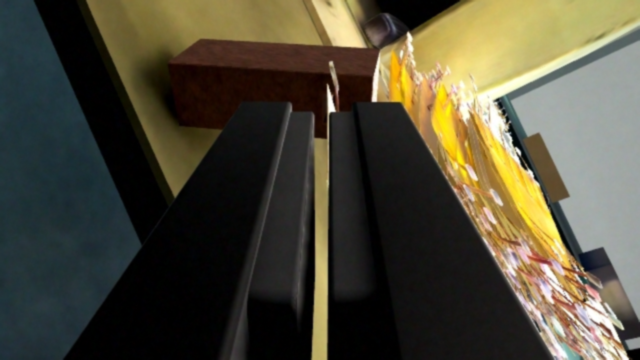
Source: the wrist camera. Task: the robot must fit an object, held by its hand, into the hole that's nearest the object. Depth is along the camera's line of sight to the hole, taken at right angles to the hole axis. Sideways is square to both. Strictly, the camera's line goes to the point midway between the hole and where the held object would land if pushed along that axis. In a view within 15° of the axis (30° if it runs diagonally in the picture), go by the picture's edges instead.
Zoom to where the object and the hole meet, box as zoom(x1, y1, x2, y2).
zoom(230, 0, 400, 170)
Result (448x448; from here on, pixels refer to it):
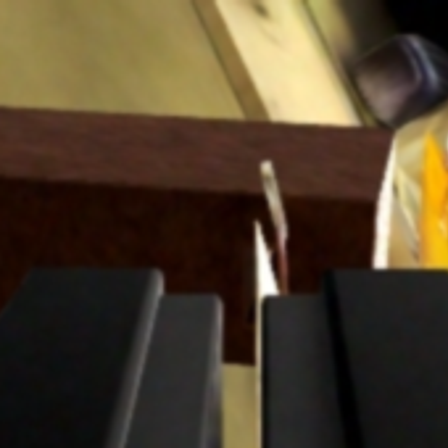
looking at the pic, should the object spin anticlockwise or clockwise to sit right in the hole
clockwise
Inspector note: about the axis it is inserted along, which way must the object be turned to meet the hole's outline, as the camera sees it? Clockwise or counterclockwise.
clockwise
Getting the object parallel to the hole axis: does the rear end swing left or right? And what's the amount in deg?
9.5° left
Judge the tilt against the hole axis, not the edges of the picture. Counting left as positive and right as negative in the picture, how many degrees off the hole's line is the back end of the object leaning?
-9.5°
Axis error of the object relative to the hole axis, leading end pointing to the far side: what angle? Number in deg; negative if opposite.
4.0
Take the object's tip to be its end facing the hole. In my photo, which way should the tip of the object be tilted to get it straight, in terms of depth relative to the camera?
Toward the camera
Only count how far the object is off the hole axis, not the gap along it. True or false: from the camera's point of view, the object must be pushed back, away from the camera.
True
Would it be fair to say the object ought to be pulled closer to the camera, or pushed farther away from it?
pushed
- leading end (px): (273, 190)
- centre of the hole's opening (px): (261, 287)
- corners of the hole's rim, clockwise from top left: (245, 247), (277, 250), (276, 325), (245, 323)
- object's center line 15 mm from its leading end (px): (276, 239)
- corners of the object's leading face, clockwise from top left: (261, 162), (270, 160), (284, 217), (276, 219)
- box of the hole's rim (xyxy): [245, 247, 277, 325]
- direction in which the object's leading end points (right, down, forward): [0.00, -0.55, 0.84]
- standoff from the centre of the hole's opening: 1.1 mm
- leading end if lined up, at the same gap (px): (259, 291)
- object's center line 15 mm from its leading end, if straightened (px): (250, 239)
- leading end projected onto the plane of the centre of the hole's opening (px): (274, 186)
